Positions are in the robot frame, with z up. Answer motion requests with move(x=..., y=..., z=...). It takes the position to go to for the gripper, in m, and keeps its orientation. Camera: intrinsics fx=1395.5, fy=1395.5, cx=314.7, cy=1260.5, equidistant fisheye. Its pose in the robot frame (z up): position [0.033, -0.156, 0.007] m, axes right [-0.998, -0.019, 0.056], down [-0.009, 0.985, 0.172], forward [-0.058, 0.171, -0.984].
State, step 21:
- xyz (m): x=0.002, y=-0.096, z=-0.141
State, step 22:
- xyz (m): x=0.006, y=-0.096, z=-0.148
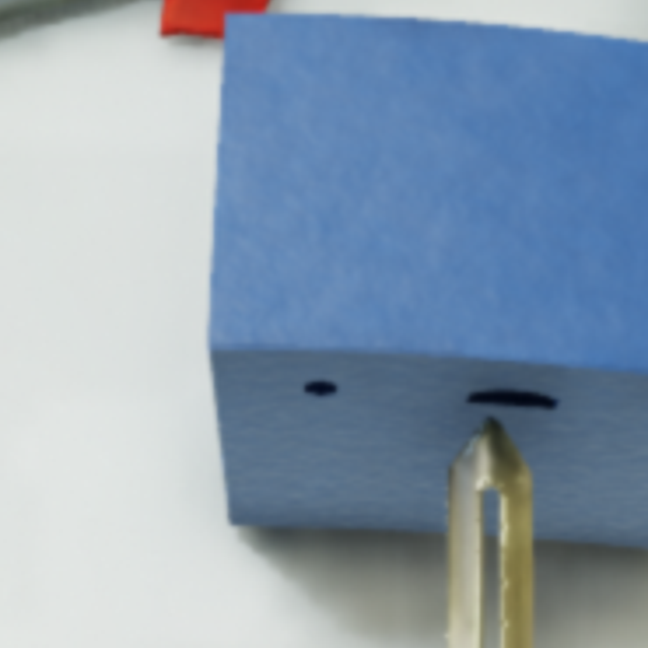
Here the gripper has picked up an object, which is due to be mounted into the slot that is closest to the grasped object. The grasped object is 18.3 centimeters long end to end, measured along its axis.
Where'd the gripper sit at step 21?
x=0.002, y=-0.096, z=-0.141
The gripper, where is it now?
x=0.006, y=-0.096, z=-0.148
